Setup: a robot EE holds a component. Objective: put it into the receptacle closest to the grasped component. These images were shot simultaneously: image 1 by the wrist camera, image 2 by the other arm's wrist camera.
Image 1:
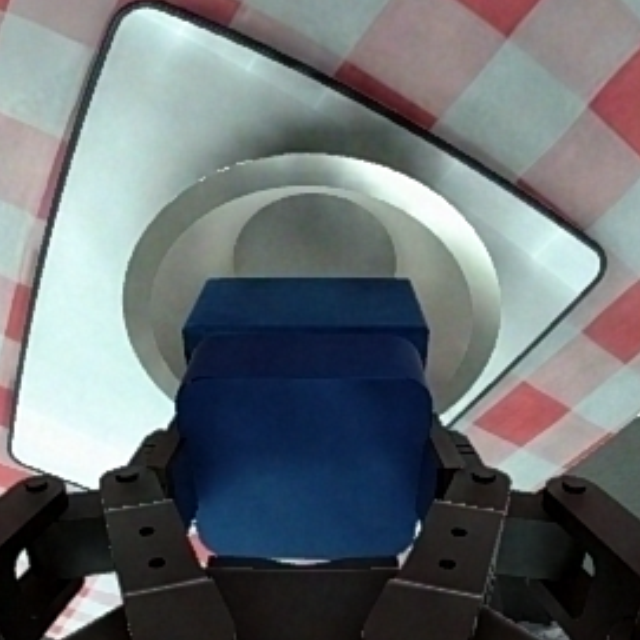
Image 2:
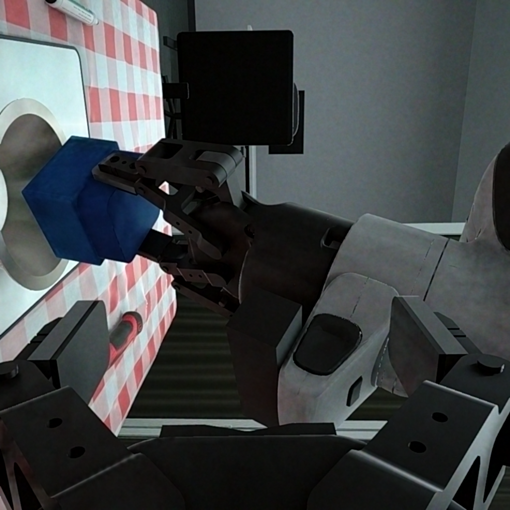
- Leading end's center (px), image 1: [308, 365]
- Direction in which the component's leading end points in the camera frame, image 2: [-0.96, -0.17, 0.22]
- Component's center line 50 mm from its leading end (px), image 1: [305, 459]
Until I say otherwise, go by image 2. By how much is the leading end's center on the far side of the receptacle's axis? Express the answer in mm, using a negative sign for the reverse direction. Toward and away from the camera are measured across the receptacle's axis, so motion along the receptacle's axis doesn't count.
-0.6
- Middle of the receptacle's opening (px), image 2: [40, 196]
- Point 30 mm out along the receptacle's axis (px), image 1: [306, 394]
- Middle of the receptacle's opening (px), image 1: [310, 333]
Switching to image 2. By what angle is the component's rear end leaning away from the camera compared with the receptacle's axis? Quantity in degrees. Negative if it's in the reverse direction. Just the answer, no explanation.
-12
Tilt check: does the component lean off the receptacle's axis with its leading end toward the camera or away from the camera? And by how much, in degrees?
Away, 12 degrees
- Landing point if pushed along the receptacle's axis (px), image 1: [310, 332]
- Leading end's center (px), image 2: [63, 196]
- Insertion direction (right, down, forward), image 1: [0.02, -0.70, 0.71]
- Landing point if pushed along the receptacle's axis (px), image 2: [39, 196]
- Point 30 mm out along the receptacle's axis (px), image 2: [81, 196]
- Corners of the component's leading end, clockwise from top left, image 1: [205, 276], [411, 276], [397, 442], [222, 441]
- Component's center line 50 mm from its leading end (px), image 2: [125, 207]
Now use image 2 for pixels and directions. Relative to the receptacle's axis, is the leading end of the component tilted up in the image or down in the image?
Up
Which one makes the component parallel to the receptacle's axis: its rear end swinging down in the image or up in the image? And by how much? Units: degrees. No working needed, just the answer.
Up, 8 degrees
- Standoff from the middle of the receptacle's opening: 17.2 mm
